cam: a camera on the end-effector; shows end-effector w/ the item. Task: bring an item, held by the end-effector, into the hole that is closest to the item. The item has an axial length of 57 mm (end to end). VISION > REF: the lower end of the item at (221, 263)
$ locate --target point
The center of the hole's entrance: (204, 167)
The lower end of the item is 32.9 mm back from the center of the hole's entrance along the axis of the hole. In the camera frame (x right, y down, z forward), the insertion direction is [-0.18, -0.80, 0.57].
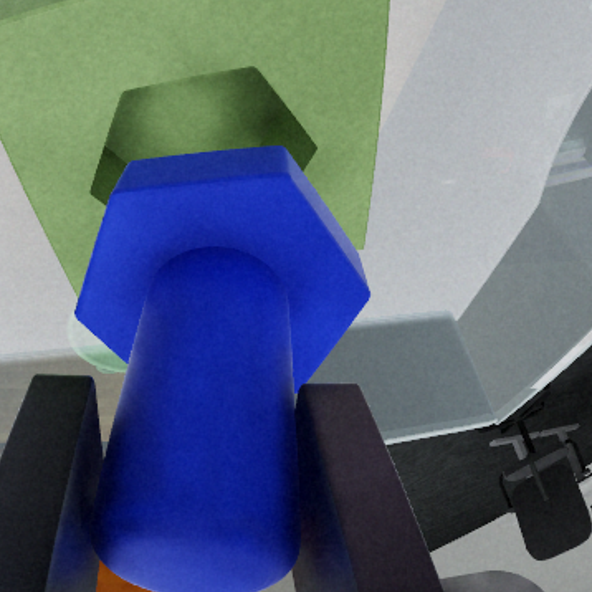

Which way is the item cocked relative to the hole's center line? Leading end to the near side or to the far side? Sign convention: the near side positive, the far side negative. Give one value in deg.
-16

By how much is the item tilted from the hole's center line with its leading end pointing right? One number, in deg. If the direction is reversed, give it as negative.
10

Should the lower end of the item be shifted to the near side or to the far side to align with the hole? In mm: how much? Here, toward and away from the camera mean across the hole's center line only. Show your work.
Leading end at (221, 263), hole at (204, 167)
Gap along the axis ≈ 32.9 mm
Pushed straight in, it lands at (195, 159)
Its miss has a component of 10.3 px to the near side
Scale that way ≈ 3.5 px/mm
Offset = 10.3 / 3.5 = 2.9 mm
=> 2.9 mm to the far side

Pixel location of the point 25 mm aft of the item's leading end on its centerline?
(211, 359)

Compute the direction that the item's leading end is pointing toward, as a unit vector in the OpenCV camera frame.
[0.05, -0.65, 0.76]

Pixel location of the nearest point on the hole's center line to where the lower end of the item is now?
(231, 272)
